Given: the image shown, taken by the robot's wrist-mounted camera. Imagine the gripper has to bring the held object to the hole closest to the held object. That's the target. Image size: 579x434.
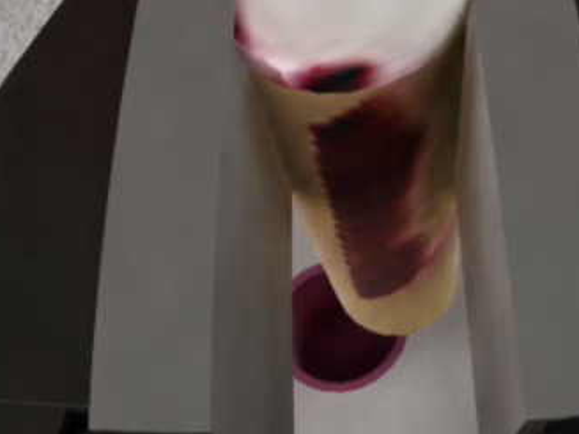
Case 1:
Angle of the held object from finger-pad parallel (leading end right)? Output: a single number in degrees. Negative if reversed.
2
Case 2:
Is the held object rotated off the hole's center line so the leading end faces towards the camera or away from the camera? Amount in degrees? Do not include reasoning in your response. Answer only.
away, 5°
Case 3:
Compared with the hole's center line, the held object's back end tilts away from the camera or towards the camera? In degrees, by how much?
towards, 5°
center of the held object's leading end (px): (396, 277)
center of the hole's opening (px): (338, 324)
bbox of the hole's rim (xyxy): [280, 269, 398, 382]
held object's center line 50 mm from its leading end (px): (366, 107)
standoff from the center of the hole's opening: 16 mm
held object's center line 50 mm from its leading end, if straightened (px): (359, 64)
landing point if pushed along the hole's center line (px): (402, 313)
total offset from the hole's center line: 10 mm
